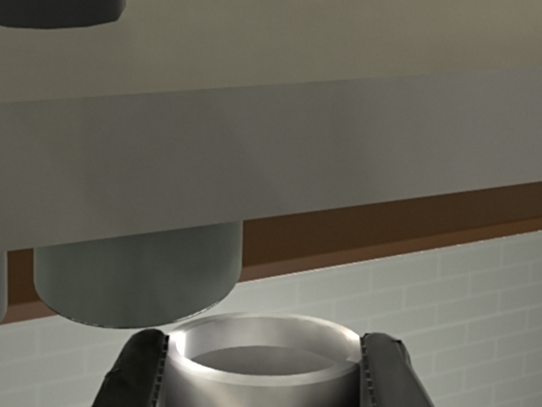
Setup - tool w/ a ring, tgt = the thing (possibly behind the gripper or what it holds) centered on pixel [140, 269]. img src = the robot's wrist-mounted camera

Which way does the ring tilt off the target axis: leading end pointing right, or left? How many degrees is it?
right, 1°

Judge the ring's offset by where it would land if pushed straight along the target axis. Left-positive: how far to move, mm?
16.0 mm

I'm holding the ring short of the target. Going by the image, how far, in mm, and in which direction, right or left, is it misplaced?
16.0 mm, right

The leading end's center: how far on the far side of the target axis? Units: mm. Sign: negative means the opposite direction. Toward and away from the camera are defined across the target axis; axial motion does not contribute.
-3.6

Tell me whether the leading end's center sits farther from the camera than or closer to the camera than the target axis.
closer

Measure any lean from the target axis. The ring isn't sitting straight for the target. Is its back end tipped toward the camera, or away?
Toward

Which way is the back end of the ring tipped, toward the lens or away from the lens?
Toward the lens
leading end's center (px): (264, 341)
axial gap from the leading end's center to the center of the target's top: 7.9 mm
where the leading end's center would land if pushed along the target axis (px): (266, 282)
